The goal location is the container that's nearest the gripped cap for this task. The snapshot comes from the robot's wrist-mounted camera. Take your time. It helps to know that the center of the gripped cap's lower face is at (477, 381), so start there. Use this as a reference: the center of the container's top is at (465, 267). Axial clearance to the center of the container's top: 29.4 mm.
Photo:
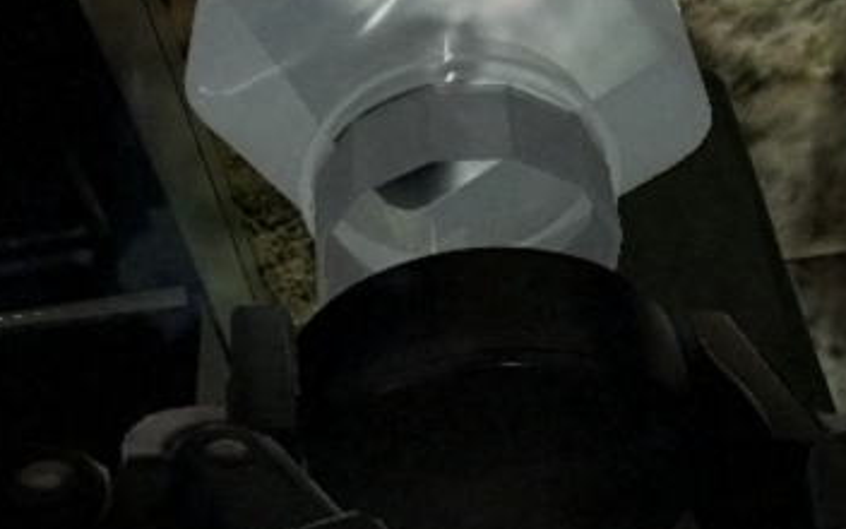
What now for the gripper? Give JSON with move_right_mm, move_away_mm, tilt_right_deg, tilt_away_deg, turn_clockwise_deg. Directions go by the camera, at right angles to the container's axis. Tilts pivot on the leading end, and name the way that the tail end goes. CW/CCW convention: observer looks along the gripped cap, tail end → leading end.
{"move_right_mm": -0.2, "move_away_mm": 7.9, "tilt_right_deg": -1, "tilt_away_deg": -1, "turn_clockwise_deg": 0}
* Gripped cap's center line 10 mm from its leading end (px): (485, 440)
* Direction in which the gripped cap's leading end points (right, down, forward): [0.00, -0.77, 0.64]
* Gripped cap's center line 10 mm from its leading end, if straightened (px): (483, 440)
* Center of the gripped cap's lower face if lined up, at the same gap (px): (479, 414)
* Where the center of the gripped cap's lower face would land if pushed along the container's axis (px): (463, 232)
